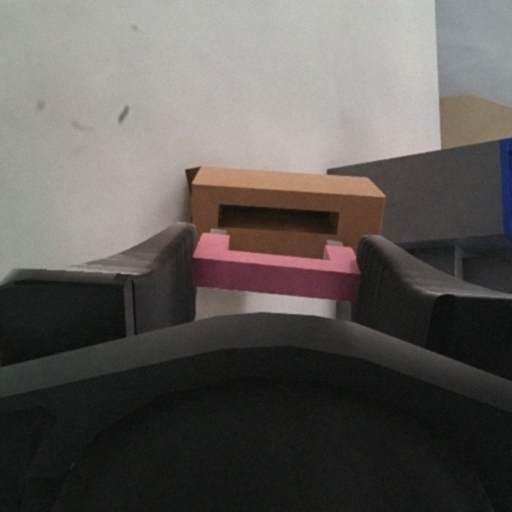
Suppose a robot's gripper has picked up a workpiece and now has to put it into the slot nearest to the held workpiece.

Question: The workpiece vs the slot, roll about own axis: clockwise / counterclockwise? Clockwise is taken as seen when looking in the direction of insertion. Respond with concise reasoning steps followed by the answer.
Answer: Across its leading end, its midline runs from [215, 232] to [335, 244]
Matched to the slot, that would run from [214, 233] to [335, 242]
So it's rolled about 2° clockwise
=> Clockwise

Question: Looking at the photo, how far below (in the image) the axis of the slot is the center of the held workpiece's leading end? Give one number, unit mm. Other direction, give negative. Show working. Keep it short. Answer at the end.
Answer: Leading end at [275, 238], slot at [278, 219]
Gap along the axis ≈ 29.0 mm
Pushed straight in, it lands at [273, 215]
Its miss has a component of 4.2 px up in the image
Scale that way ≈ 2.61 px/mm
Offset = 4.2 / 2.61 = 1.6 mm
=> -1.6

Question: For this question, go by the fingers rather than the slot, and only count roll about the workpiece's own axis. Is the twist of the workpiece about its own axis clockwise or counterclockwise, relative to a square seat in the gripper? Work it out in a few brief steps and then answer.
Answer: Across its leading end, its midline runs from [215, 232] to [335, 244]
Square in the fingers, that would run from [214, 234] to [335, 241]
So it's rolled about 3° clockwise
=> Clockwise

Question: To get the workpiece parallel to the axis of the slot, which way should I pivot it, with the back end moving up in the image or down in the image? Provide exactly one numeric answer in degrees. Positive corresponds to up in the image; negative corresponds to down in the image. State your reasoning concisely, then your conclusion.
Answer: Leading end at [275, 238]
30 mm back along its center line: [276, 267]
If it were straight, that would be at [278, 270]
The difference has a component of 2.7 px up in the image
At about 3.46 px/mm, that's 2.7 / 3.46 = 0.8 mm
Its back end leans asin(0.8 / 30) = 2° that way, so its leading end points down in the image
=> -2
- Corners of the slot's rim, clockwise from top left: [218, 204], [339, 212], [336, 234], [217, 226]
